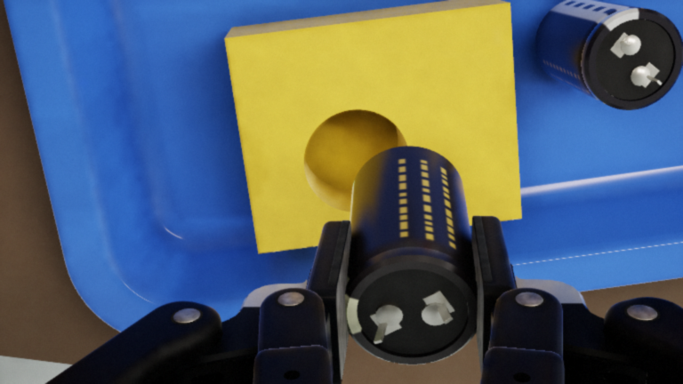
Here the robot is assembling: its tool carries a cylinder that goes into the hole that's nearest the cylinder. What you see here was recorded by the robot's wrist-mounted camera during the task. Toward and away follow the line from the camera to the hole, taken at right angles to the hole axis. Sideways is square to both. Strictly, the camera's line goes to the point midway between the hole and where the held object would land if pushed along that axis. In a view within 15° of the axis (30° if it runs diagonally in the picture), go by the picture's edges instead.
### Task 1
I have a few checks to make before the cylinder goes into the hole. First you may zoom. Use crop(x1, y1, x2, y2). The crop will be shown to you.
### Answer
crop(220, 30, 550, 360)
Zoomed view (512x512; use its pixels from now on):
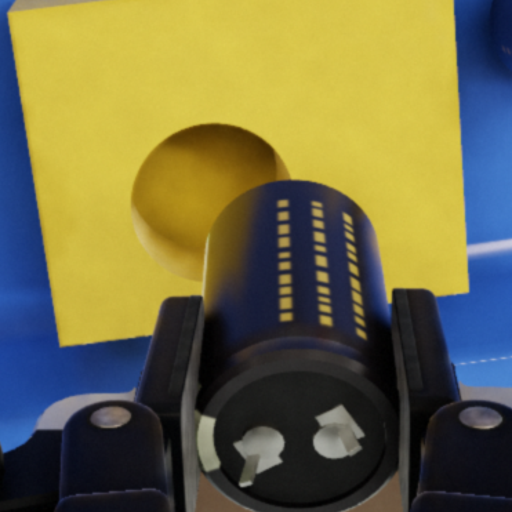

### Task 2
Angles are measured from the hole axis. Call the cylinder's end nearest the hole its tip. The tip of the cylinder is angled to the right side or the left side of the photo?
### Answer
It is angled to the right side.

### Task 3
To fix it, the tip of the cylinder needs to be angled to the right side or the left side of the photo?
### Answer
It needs to be angled to the left side.

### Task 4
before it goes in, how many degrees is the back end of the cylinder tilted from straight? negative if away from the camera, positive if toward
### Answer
-10°

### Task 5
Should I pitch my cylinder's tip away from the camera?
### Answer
Yes.

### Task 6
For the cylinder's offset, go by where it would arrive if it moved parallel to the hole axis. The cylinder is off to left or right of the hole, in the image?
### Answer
Right

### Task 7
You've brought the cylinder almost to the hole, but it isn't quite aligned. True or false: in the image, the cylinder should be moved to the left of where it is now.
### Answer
True

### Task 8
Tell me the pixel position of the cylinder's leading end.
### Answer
[291, 254]

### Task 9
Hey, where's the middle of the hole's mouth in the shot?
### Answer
[212, 204]

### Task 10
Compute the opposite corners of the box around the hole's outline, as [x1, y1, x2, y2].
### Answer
[131, 123, 294, 282]

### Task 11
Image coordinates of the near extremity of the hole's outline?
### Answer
[180, 130]

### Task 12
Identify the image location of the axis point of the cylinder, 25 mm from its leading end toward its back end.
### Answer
[294, 334]

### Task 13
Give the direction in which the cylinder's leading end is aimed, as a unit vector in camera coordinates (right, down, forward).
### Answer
[0.05, -0.50, 0.86]

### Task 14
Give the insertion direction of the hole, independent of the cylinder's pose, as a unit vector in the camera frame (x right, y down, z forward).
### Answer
[-0.07, -0.28, 0.96]

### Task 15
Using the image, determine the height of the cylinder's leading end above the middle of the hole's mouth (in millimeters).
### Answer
40

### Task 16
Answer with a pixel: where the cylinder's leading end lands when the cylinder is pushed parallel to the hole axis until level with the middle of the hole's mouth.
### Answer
[262, 198]

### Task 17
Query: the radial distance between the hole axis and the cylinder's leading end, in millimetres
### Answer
10
